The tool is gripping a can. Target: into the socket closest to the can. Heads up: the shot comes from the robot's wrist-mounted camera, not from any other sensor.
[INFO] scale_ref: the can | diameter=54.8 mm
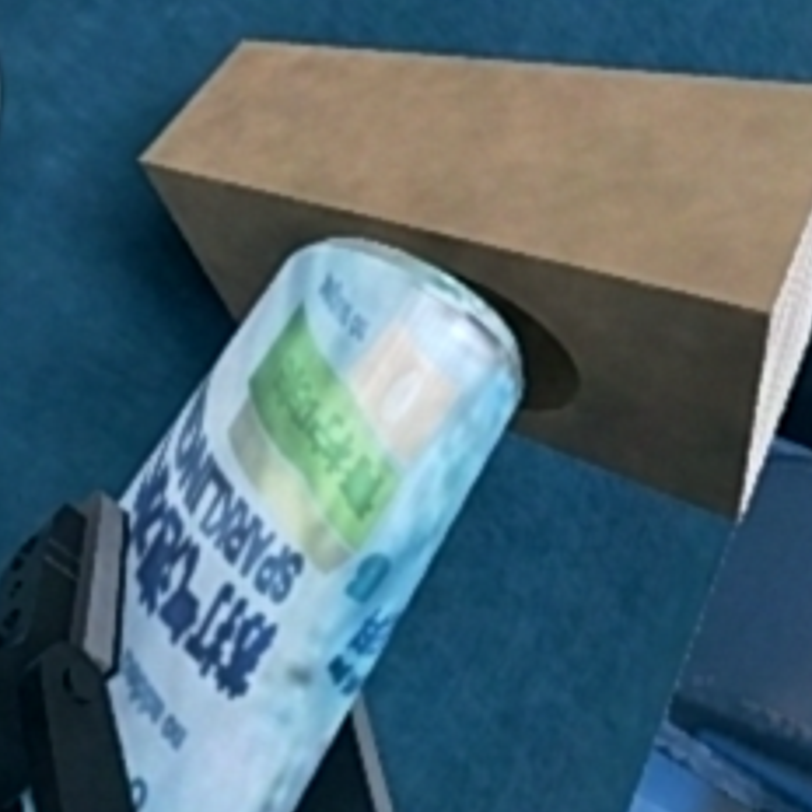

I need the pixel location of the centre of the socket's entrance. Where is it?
(460, 339)
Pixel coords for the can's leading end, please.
(410, 306)
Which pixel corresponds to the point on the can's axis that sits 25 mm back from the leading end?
(351, 400)
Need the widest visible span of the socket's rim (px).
245
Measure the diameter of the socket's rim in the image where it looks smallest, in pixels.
104
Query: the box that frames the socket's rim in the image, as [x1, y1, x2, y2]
[359, 263, 580, 410]
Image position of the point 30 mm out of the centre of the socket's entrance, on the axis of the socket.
(402, 439)
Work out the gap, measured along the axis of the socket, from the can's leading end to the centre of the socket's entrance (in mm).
11.7
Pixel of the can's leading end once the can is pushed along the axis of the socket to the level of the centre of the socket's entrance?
(435, 266)
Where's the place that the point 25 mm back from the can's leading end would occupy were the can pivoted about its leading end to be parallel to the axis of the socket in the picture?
(353, 397)
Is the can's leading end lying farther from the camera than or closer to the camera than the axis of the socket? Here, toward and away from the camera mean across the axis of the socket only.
Closer
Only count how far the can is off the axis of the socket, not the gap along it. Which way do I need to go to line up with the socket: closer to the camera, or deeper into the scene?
Deeper into the scene.
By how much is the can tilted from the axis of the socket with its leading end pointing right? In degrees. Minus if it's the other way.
+0.2
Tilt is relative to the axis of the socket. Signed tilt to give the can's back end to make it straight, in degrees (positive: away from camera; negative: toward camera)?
-5.6°
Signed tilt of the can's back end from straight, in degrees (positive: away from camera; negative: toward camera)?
+5.6°
